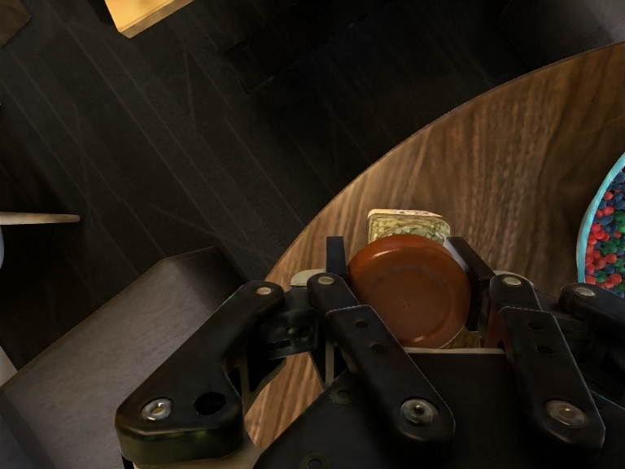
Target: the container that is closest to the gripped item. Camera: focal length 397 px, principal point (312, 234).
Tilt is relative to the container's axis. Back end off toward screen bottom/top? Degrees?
Toward screen bottom, 14°

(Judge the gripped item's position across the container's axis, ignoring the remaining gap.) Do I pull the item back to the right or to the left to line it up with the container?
right

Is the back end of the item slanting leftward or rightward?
It slants rightward.

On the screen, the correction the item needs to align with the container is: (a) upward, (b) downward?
(a) upward
